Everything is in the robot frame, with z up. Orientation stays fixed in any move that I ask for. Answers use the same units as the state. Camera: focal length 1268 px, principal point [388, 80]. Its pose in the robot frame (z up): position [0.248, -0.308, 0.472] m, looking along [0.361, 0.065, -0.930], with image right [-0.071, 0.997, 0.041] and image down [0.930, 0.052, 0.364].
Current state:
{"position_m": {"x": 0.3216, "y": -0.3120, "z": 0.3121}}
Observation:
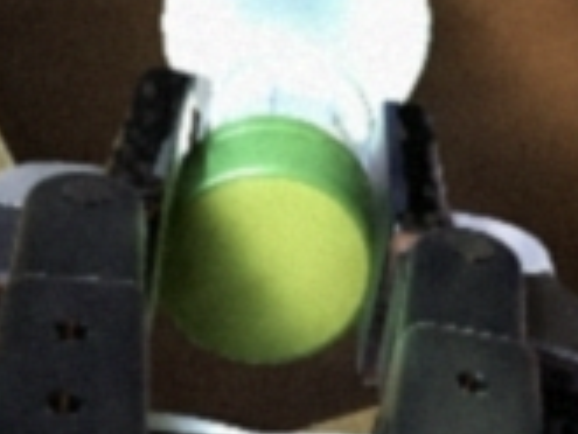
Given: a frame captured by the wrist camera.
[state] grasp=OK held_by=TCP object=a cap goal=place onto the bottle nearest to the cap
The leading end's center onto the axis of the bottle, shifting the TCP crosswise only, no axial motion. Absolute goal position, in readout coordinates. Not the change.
{"x": 0.3200, "y": -0.3104, "z": 0.3121}
